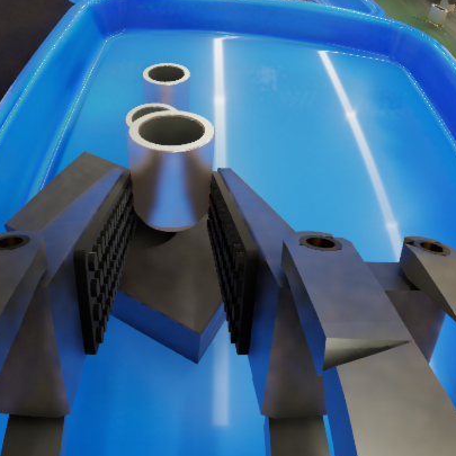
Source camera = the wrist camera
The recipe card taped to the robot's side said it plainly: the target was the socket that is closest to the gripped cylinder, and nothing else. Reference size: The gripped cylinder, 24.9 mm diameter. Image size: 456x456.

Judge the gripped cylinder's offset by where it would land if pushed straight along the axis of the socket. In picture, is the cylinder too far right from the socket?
Yes
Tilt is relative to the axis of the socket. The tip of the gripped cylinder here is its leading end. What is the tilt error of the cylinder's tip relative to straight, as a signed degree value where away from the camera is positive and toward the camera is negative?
-7°
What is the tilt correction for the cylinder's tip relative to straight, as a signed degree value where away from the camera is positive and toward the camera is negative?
+7°
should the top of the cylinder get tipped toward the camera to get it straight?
yes
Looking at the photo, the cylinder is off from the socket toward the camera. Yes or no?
Yes
